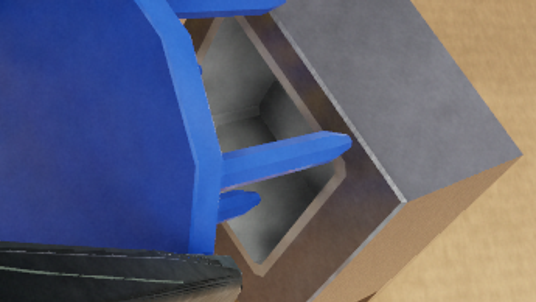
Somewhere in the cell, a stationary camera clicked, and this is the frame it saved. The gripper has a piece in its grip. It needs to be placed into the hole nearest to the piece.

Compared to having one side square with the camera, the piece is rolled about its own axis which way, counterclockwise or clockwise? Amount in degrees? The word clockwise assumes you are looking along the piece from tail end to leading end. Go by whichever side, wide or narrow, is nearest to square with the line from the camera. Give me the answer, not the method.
18.7° counterclockwise
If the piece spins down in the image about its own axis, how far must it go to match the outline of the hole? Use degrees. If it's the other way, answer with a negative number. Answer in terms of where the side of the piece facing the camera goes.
-14.1
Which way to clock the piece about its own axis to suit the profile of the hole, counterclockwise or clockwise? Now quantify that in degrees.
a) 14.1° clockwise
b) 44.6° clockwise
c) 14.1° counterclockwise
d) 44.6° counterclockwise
c
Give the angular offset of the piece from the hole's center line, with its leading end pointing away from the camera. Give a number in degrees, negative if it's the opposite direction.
4.7
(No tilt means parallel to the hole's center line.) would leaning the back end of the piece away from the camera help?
yes
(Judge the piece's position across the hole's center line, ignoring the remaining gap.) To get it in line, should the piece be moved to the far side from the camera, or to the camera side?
To the far side from the camera, 13.1 mm.
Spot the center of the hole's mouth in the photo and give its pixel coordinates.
(244, 147)
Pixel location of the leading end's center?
(269, 103)
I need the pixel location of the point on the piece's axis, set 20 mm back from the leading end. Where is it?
(170, 120)
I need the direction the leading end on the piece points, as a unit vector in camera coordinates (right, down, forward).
[0.58, -0.29, 0.76]
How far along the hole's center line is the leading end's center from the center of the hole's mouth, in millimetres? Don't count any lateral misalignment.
2.6 mm
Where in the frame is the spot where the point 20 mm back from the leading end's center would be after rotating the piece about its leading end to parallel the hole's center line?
(165, 127)
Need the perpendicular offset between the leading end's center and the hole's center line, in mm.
14.4
